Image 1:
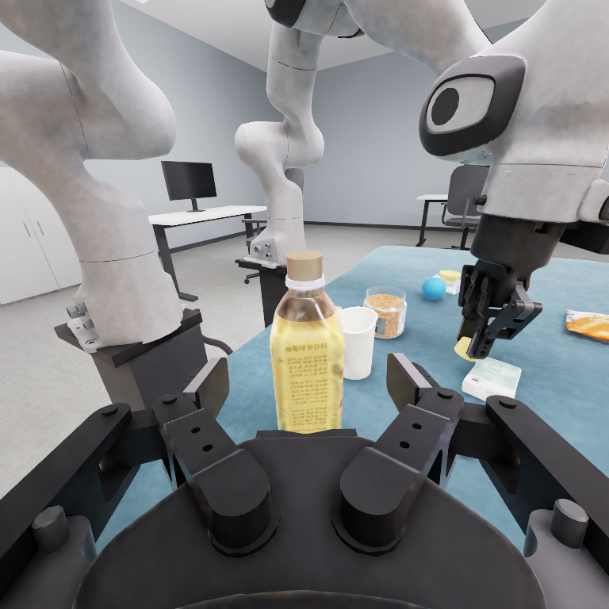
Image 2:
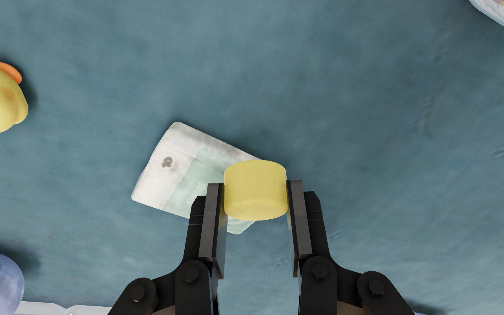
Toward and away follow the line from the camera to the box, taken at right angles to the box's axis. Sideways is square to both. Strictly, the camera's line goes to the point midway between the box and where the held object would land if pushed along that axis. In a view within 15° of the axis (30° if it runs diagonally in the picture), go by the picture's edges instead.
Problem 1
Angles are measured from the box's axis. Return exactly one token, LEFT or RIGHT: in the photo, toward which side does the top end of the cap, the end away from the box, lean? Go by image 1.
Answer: RIGHT

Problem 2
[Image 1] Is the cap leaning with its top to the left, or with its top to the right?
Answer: Top to the right

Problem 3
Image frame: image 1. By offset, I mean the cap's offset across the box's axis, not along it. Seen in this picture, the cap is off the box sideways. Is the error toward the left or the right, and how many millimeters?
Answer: Toward the left, 36.6 mm

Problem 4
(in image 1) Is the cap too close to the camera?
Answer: No.

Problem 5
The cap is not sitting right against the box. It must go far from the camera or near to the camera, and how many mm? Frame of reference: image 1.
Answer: Near to the camera, by 11.9 mm.
